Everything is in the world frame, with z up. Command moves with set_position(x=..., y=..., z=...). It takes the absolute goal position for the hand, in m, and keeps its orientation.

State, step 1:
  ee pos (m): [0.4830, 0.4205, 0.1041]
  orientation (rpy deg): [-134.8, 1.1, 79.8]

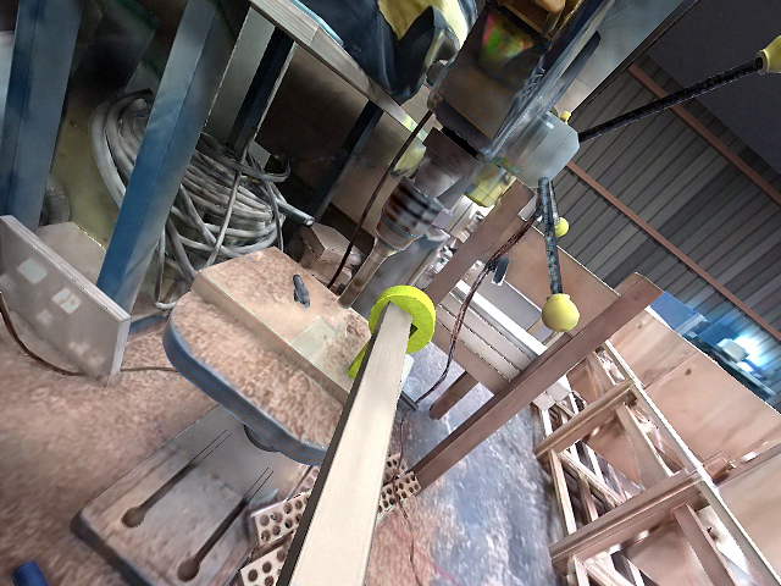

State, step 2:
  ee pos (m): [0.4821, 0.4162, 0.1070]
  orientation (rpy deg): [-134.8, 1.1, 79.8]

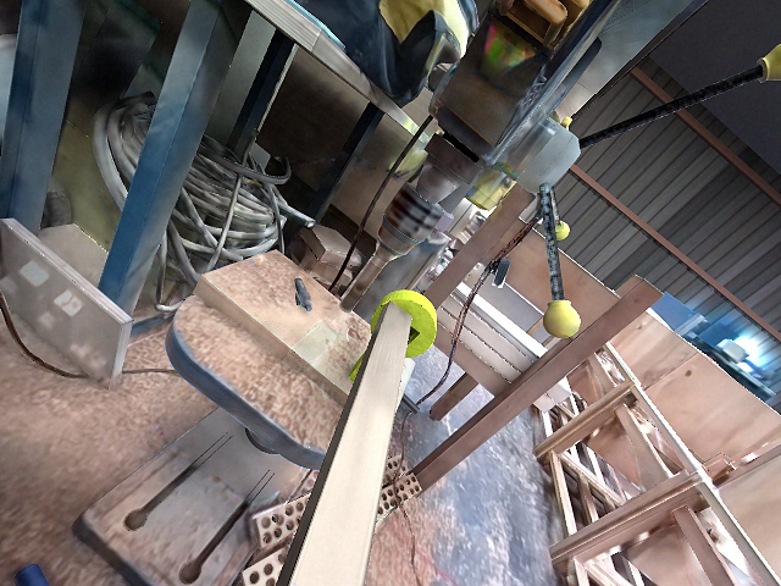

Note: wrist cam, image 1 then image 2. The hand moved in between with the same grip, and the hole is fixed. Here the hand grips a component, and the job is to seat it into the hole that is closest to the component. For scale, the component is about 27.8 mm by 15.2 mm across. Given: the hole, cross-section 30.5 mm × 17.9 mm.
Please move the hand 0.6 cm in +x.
set_position(x=0.4881, y=0.4162, z=0.1070)
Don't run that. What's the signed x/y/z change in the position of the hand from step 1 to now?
[-0.0009, -0.0043, 0.0029]
